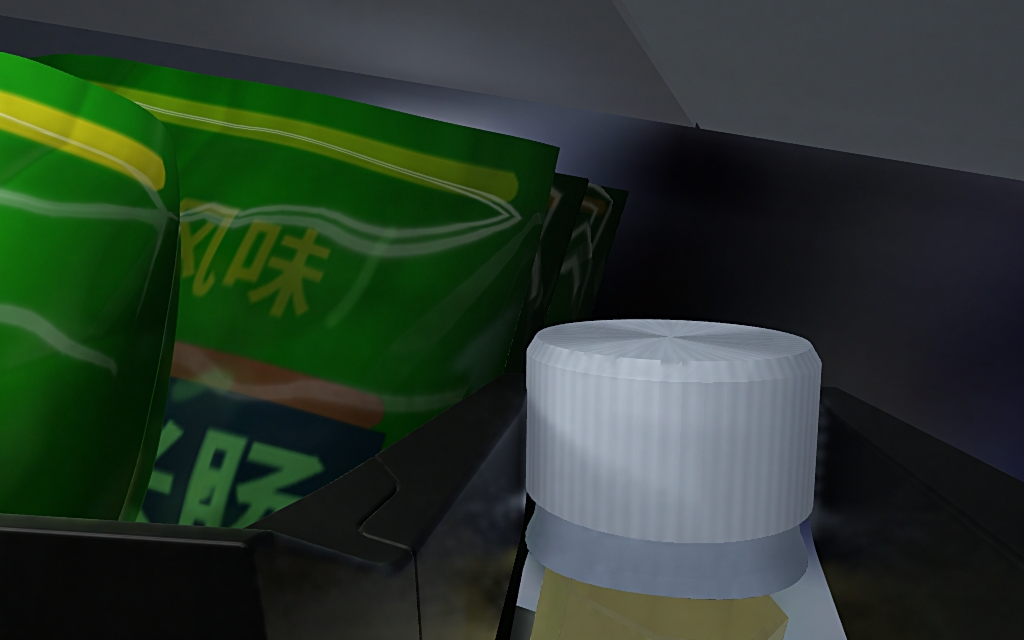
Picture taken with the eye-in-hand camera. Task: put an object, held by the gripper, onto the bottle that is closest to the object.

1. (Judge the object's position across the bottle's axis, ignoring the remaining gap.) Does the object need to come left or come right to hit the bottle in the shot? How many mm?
Right, 1.7 mm

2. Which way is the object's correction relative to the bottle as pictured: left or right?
Right

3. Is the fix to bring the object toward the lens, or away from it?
Toward the lens, 2.3 mm.

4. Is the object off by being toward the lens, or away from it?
Away from the lens, 2.3 mm.

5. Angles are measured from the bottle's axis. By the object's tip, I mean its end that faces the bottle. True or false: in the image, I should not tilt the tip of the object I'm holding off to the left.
False
